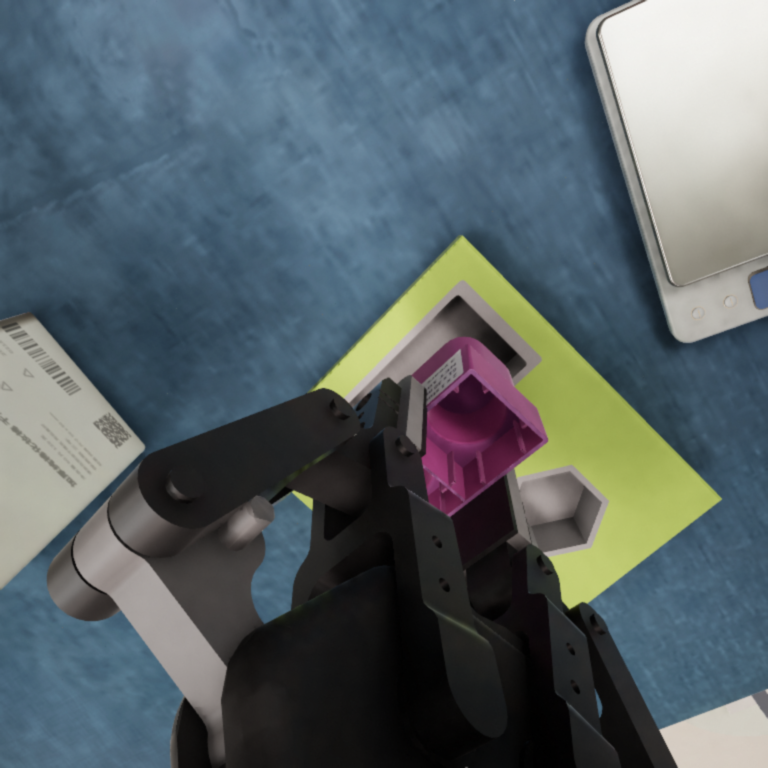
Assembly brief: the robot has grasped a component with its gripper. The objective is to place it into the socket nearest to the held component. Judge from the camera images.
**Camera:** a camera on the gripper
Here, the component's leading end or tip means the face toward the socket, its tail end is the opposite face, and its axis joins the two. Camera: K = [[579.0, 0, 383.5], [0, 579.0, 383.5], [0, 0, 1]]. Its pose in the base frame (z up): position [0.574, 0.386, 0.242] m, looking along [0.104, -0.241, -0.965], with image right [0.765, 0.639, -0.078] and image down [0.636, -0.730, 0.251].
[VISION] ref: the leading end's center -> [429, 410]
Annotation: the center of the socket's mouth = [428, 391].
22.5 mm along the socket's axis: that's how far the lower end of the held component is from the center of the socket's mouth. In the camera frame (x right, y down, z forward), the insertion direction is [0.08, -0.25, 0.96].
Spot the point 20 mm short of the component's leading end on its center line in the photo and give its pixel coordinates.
[429, 440]
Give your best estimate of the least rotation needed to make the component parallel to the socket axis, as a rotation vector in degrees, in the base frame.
[-8, -8, 0]
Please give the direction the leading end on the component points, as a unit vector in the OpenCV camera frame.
[0.07, -0.43, 0.90]
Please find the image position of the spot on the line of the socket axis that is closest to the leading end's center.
[428, 408]
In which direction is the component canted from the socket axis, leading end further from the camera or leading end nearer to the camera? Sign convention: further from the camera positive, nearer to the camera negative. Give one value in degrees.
-11
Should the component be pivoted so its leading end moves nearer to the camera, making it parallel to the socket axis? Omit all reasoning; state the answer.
No
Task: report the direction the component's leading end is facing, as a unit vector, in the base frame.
[-0.13, 0.14, -0.98]
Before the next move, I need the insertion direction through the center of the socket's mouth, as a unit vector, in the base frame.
[0.00, 0.00, -1.00]
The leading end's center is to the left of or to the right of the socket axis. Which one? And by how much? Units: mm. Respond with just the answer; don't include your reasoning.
1 mm right
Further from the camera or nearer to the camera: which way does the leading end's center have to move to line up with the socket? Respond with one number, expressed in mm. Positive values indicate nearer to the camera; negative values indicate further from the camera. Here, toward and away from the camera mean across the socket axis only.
0
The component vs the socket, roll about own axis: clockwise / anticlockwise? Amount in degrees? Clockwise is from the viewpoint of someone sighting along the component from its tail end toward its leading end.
0°
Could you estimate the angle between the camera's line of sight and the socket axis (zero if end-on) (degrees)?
15
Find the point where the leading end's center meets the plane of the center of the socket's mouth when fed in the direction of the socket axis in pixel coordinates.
[429, 392]
